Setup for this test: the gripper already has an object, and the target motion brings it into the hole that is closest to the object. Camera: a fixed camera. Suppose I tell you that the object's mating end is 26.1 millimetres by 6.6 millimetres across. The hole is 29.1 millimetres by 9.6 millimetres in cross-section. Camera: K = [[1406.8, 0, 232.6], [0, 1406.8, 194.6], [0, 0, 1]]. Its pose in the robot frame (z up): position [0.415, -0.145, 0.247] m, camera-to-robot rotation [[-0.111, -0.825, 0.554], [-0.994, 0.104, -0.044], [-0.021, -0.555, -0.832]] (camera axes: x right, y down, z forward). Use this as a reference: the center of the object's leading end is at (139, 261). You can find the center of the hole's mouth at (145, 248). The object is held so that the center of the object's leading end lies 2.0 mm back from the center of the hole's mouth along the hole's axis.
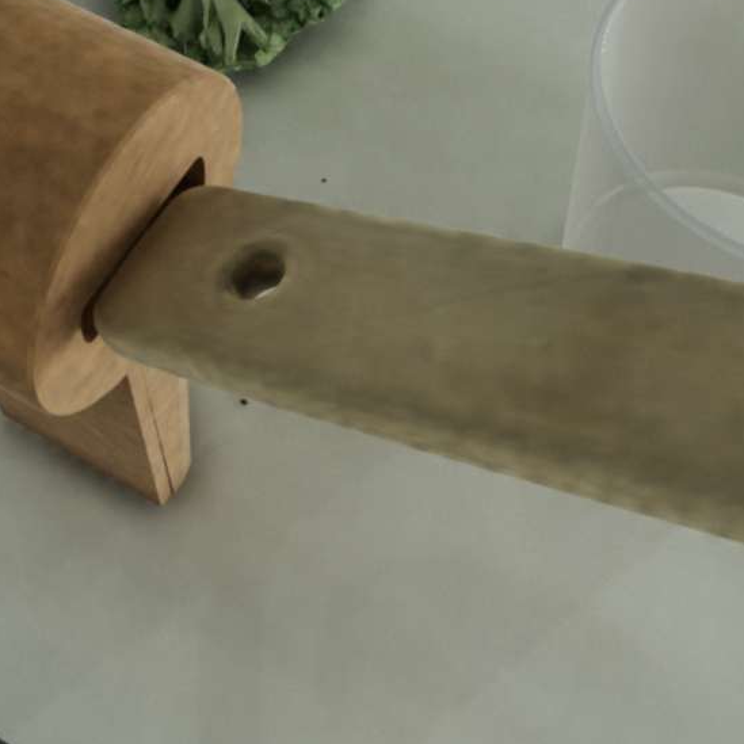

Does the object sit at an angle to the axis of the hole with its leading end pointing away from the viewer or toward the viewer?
away
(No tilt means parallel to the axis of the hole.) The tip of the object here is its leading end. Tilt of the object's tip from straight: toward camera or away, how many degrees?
Away, 22°
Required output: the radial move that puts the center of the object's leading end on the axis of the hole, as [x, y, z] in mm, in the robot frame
[3.2, -2.5, -4.3]
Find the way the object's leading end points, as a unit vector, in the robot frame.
[0.55, 0.73, -0.41]
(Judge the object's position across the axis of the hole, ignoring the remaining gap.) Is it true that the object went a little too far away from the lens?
No
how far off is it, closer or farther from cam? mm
closer, 5.6 mm
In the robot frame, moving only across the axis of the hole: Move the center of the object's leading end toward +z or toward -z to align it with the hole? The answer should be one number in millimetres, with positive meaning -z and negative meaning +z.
4.3
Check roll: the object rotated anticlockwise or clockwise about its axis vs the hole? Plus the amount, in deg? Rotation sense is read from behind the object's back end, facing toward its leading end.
clockwise, 1°
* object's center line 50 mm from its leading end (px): (490, 347)
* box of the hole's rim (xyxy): [77, 149, 206, 351]
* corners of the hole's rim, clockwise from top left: (203, 149), (206, 189), (86, 351), (77, 315)
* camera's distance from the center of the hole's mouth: 18.4 cm
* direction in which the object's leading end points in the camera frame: [-0.77, -0.15, 0.61]
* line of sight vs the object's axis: 49°
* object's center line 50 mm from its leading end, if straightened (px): (499, 452)
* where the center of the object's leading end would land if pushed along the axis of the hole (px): (125, 254)
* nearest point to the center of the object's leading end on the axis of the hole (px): (158, 255)
